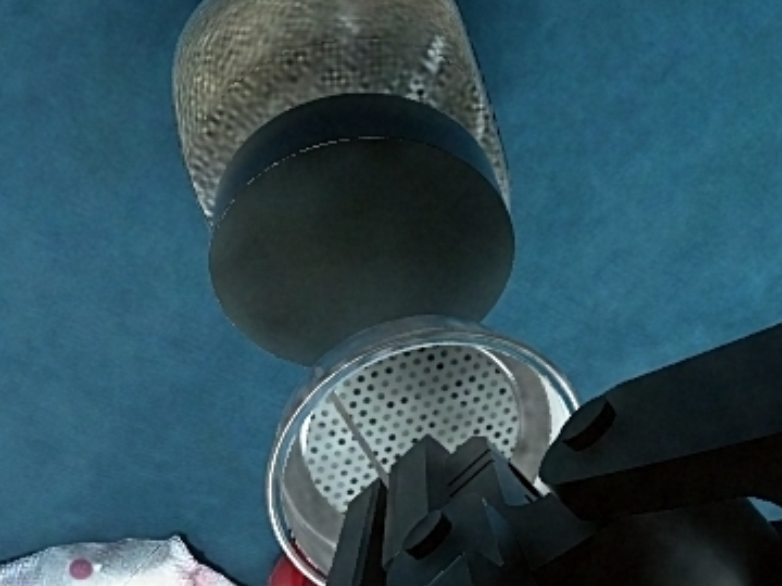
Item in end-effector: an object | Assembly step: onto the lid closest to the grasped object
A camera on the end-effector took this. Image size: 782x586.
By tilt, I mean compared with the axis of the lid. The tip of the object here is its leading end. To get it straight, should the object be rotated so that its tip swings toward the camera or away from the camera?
Toward the camera
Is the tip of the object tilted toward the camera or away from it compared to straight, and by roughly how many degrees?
Away from the camera, 21°
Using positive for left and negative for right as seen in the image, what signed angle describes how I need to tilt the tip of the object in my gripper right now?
-8°
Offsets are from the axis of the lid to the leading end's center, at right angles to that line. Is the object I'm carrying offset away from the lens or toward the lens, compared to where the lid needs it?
It's offset toward the lens.
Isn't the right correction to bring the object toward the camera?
No
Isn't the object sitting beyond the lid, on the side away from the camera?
No
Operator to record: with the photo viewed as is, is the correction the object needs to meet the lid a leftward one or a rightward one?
Leftward
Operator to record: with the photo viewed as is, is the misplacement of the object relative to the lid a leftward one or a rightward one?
Rightward
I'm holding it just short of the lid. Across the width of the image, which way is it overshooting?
To the right.
